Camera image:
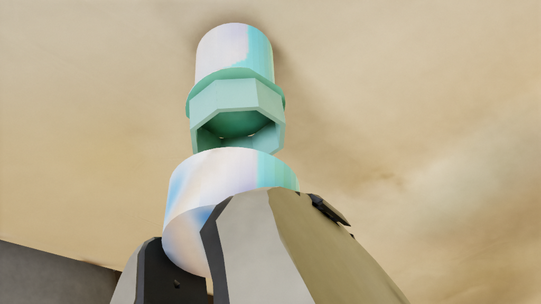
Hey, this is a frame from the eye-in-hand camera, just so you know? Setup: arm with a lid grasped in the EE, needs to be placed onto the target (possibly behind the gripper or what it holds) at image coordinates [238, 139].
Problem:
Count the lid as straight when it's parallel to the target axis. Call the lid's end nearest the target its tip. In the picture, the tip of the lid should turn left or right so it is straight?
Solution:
left

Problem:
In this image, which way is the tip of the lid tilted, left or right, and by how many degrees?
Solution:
Right, 5 degrees

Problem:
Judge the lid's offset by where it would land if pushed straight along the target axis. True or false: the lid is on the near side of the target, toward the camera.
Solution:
True

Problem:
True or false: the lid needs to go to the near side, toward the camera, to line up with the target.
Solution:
False

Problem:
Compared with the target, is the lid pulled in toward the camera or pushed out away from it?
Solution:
Pulled in

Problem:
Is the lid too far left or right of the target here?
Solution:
left

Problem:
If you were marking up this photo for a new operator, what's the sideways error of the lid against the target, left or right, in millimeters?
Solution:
Left, 2.2 mm

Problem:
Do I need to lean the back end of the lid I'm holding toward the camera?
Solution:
Yes.

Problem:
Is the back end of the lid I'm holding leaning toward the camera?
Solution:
No.

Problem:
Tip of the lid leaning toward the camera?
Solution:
Yes
